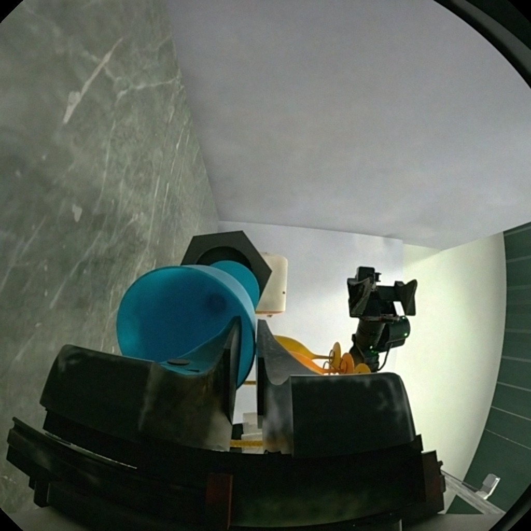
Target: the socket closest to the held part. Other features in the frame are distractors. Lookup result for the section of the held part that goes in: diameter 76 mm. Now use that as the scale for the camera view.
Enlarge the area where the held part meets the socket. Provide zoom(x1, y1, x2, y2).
zoom(120, 200, 280, 360)
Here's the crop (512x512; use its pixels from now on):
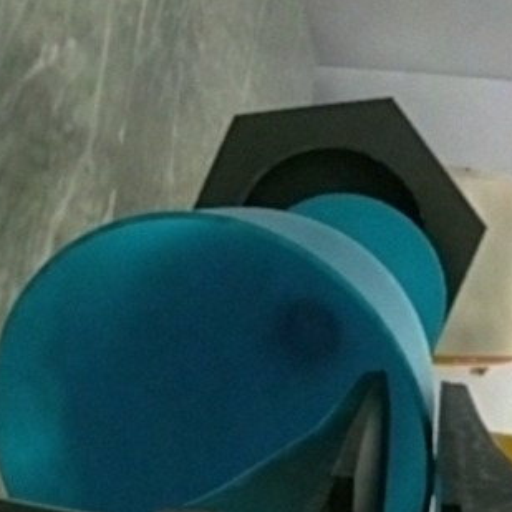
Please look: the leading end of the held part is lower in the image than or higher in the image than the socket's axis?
Lower
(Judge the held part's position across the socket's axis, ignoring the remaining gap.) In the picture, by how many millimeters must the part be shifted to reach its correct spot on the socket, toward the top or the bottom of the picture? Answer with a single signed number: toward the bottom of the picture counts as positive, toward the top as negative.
-19.1 mm
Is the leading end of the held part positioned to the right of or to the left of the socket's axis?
Right
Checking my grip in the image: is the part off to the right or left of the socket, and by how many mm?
Right, 7.6 mm
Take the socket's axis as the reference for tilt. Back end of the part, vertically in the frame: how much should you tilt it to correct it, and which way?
6°, up
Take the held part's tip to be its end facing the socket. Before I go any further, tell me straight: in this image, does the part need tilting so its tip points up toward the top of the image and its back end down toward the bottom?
No
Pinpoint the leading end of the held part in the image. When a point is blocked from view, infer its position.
(343, 296)
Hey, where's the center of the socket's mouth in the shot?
(325, 245)
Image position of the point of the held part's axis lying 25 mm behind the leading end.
(331, 309)
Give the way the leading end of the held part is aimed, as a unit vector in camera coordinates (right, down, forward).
[0.01, -0.06, 1.00]
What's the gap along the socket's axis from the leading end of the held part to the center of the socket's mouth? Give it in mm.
Can't tell exactly when looking along the axis: roughly 0 to 17 mm. A side view would settle it.
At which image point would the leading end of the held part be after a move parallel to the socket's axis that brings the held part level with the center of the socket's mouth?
(345, 294)
